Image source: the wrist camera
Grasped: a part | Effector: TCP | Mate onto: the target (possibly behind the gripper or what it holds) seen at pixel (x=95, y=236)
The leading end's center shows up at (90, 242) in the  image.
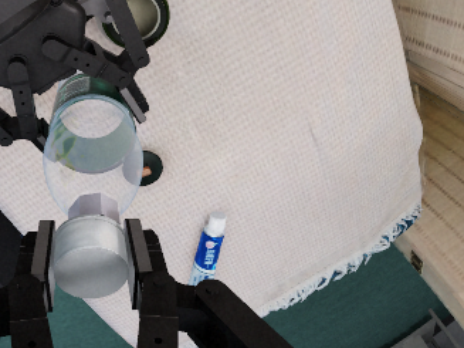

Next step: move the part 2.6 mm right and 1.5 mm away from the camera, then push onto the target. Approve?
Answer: Yes. It's already straight, so go ahead.

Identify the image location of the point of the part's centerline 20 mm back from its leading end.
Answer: (91, 273)

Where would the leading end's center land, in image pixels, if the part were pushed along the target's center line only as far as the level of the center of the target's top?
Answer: (89, 233)

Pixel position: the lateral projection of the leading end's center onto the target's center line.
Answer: (95, 244)
